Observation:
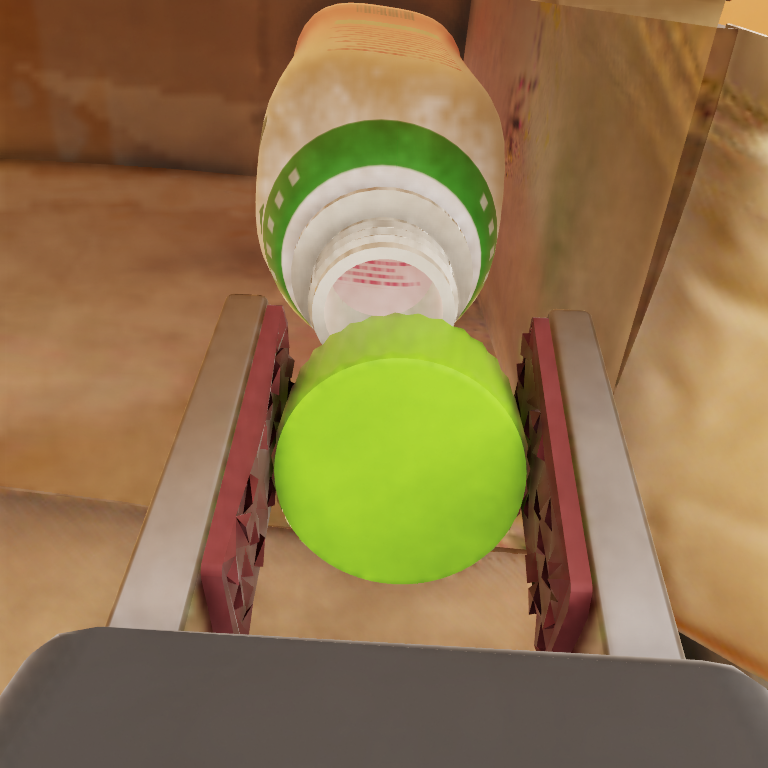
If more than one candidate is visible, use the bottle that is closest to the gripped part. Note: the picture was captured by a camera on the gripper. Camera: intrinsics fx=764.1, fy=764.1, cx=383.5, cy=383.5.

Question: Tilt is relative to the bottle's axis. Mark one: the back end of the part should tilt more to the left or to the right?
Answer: right
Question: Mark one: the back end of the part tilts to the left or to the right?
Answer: left
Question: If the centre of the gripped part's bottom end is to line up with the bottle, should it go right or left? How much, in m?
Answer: Left, 0.0018 m
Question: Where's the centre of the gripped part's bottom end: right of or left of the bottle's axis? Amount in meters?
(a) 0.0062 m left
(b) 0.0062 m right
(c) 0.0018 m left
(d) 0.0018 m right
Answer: d
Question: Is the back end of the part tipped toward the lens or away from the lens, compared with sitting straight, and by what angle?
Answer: Toward the lens, 12°
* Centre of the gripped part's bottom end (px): [401, 423]
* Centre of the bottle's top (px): [383, 314]
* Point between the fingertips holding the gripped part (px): [404, 356]
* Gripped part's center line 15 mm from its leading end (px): [399, 473]
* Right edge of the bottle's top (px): [456, 310]
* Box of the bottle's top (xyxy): [312, 247, 455, 375]
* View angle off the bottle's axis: 27 deg
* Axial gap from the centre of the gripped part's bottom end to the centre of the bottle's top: 0.0325 m
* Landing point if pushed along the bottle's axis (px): [394, 314]
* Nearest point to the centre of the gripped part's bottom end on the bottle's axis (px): [388, 423]
